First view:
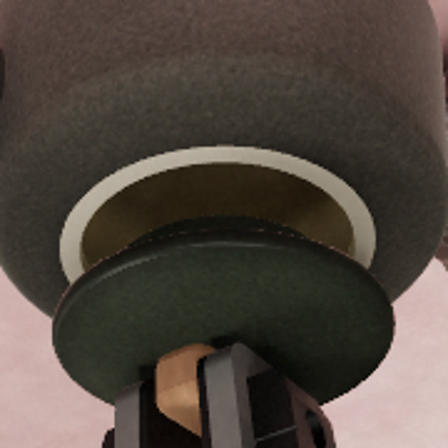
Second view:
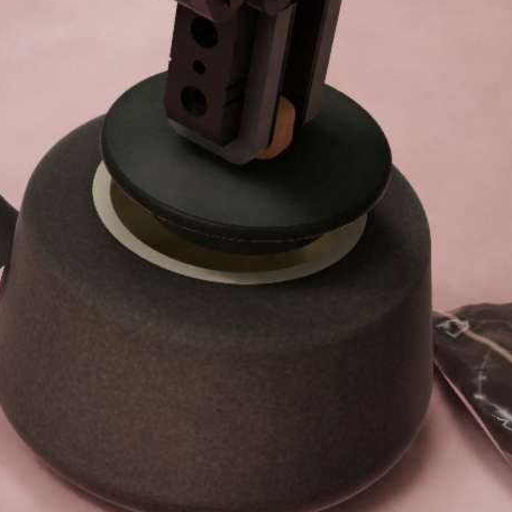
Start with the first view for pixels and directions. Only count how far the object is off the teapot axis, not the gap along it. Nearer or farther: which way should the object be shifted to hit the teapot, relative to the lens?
Nearer
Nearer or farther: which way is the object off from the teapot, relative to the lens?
Farther
